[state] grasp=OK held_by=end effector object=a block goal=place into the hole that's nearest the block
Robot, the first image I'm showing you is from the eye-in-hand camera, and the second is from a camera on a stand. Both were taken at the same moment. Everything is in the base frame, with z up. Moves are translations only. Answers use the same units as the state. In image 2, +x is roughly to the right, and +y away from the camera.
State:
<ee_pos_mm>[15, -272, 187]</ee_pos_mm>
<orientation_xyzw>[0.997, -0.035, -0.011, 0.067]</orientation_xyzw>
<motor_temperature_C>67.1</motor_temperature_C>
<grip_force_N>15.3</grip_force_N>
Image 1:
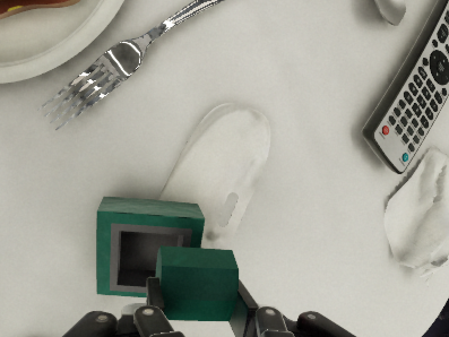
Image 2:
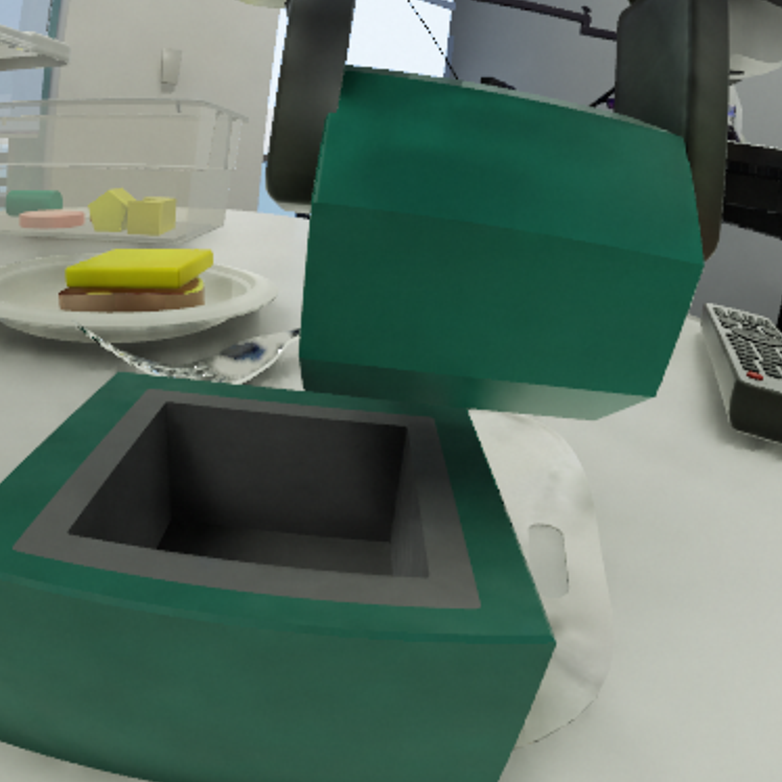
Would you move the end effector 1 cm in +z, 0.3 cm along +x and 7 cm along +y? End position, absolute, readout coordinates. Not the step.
[18, -202, 197]
